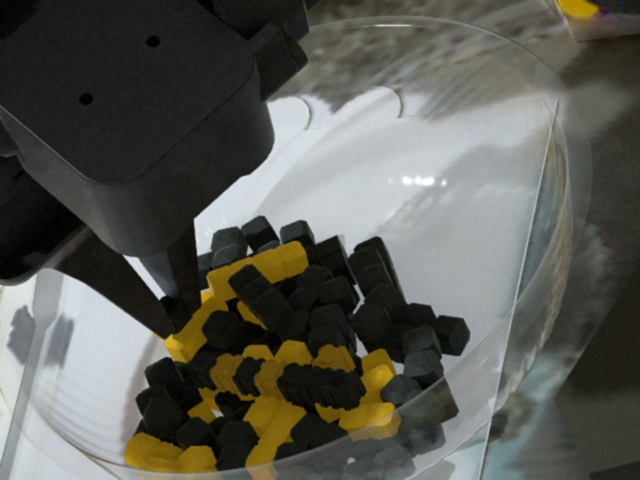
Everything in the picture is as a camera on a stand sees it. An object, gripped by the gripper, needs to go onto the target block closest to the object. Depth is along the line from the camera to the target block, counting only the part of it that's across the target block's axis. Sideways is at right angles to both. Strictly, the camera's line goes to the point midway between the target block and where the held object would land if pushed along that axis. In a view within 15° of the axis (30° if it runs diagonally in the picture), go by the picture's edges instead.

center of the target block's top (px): (191, 318)
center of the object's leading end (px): (176, 322)
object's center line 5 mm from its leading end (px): (167, 310)
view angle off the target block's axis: 50 degrees
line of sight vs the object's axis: 58 degrees
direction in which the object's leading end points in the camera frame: [0.45, 0.72, 0.53]
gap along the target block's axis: 3.3 mm
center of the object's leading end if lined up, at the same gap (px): (186, 310)
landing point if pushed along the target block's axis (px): (181, 330)
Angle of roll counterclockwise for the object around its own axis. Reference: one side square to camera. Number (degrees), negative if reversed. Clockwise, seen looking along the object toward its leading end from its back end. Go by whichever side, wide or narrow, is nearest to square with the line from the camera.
+27
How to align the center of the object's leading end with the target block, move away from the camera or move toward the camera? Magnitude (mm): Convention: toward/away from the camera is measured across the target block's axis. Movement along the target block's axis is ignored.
2.4 mm away
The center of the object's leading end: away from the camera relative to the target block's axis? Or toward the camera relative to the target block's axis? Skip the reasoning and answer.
toward
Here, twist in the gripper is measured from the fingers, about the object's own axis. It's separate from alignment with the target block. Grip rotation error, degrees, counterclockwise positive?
+12°
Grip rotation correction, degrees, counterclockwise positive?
-12°
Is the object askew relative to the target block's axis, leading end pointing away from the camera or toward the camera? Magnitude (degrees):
8 degrees toward
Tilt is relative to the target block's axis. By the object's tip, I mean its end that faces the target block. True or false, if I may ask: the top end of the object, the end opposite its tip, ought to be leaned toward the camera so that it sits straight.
True
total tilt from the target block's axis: 8 degrees
